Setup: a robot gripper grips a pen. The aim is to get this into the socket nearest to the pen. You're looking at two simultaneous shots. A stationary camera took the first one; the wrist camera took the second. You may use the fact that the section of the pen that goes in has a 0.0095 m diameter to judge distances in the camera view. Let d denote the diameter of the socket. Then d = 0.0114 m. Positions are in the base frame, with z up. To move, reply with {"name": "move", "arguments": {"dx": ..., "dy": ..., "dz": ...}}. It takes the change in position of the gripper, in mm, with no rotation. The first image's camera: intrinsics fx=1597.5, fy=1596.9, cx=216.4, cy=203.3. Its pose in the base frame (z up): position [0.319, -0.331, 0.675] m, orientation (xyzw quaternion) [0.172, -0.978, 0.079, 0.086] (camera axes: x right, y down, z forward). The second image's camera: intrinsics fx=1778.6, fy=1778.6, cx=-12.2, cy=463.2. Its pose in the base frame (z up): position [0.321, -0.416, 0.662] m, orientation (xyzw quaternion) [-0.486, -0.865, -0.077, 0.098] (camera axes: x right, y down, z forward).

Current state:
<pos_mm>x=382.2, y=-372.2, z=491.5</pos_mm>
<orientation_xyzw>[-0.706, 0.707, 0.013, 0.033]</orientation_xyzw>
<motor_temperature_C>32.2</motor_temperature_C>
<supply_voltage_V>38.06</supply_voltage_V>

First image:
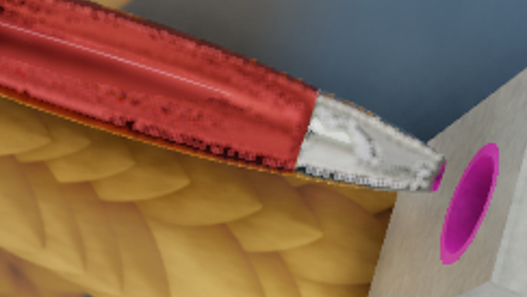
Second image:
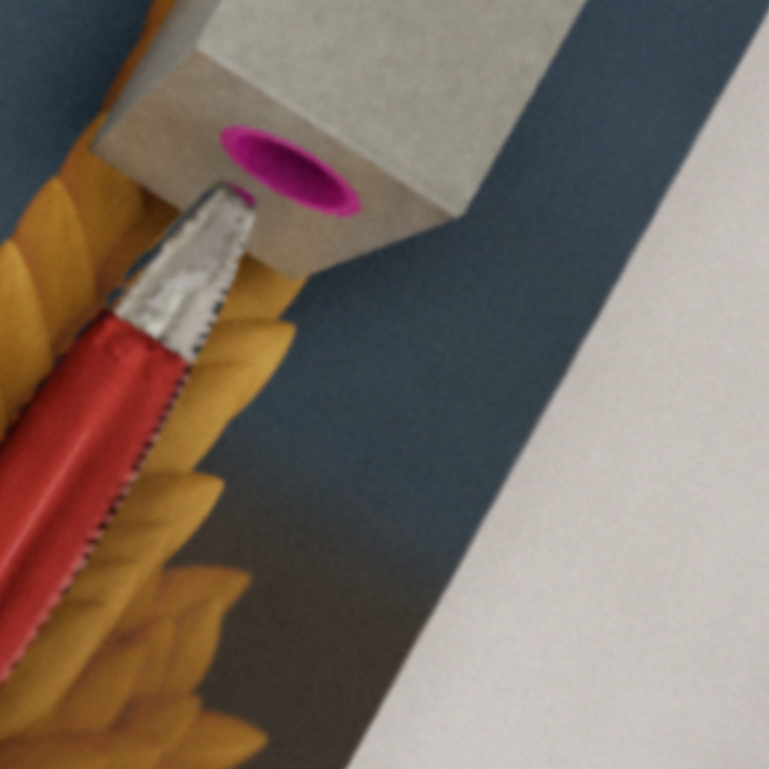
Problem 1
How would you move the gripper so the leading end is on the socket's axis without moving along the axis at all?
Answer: {"name": "move", "arguments": {"dx": 0.0, "dy": 2.4, "dz": 2.3}}
